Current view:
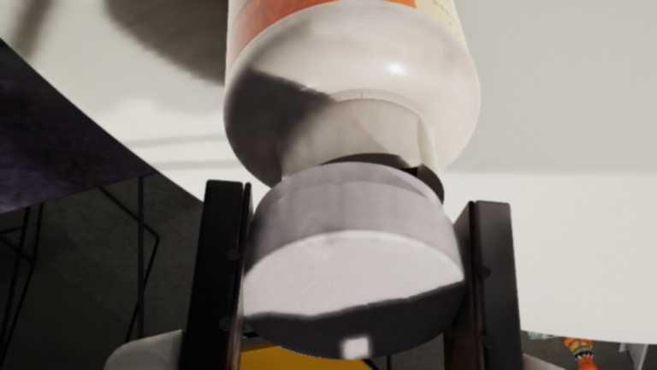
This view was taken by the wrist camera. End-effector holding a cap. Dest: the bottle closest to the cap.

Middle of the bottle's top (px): [363, 206]
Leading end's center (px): [348, 230]
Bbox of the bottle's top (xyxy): [283, 153, 444, 250]
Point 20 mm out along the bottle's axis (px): [375, 296]
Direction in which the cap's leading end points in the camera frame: [-0.01, -0.73, 0.68]
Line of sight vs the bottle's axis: 54°
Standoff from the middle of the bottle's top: 6.7 mm
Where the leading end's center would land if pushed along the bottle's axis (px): [345, 201]
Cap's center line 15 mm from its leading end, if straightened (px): [356, 300]
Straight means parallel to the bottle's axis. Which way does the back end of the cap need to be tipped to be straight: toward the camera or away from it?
The back end needs to be tipped away from the camera.
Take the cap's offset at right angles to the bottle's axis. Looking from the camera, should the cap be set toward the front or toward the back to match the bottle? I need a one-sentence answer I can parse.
It should be set toward the back.
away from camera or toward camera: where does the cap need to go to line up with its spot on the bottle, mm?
away from camera, 2.3 mm
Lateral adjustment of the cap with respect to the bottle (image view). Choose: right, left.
Right
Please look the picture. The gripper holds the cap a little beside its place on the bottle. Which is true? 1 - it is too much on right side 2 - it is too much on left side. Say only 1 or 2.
2
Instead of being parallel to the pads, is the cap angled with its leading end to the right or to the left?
Left
